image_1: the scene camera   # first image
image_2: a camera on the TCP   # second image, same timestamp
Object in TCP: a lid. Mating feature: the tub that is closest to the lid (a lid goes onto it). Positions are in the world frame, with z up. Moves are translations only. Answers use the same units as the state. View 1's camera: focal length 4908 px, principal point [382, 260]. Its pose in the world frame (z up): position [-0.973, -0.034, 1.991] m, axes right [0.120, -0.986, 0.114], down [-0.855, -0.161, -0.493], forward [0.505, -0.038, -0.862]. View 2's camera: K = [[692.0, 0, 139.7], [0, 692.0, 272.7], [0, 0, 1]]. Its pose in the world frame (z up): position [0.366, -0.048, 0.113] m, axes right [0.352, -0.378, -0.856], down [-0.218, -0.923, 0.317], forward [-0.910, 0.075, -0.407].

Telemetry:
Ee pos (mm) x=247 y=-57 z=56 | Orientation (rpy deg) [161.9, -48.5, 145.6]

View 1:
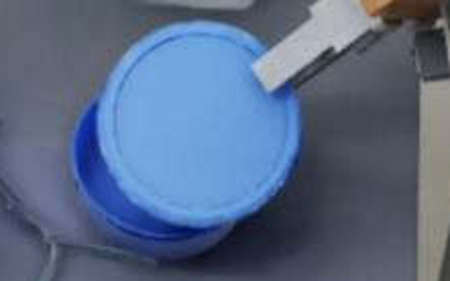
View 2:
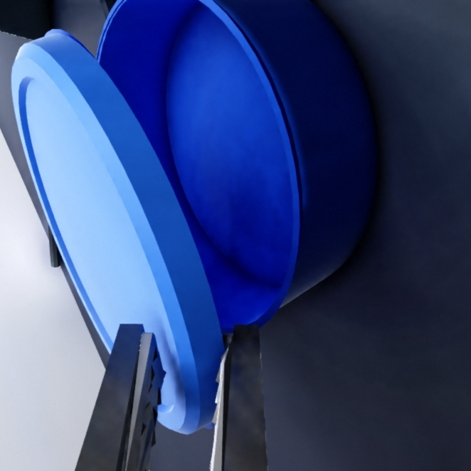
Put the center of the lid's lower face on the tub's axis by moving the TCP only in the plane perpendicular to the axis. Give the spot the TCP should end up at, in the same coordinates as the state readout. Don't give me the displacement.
x=244 y=-43 z=56
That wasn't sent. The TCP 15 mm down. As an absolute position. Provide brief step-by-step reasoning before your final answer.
Now at x=247 y=-57 z=56
Move by x=0 y=0 z=-15
x: 247 + 0 = 247
y: -57 + 0 = -57
z: 56 - 15 = 41
So: x=247 y=-57 z=41
